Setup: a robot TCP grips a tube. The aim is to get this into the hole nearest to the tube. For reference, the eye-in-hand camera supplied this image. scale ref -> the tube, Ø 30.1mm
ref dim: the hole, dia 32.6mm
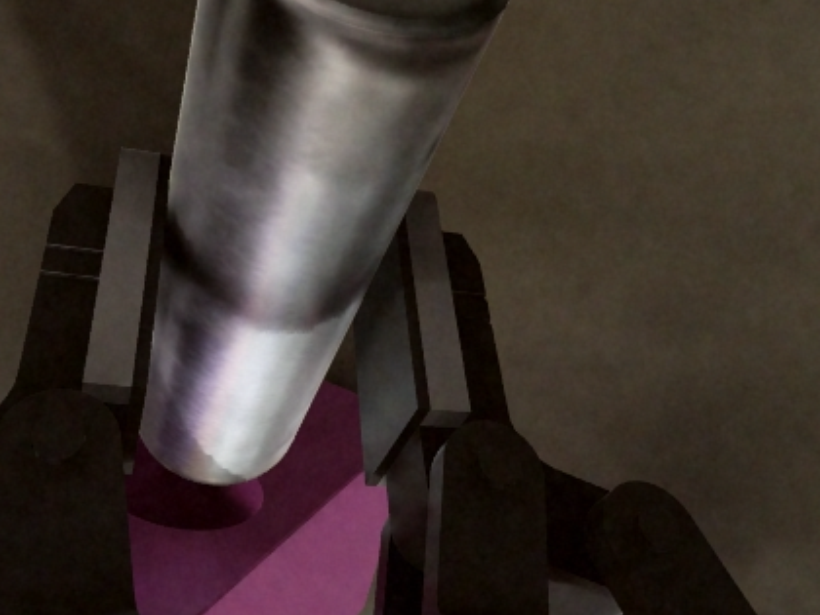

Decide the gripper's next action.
Swing the tube's tail end 37° away from the viewer, pivoting on its leading end. Shift the tube 3.4 mm to the left and 6.3 mm away from the viewer. Then guide it straight in.
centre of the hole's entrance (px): (181, 482)
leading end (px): (217, 409)
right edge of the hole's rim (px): (263, 498)
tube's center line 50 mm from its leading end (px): (269, 246)
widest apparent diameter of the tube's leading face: 164 px
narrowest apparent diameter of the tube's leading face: 146 px
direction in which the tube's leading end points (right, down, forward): [-0.26, 0.59, 0.76]
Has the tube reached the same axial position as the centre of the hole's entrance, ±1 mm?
no
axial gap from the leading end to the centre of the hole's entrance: 19.5 mm
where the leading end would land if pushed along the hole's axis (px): (195, 501)
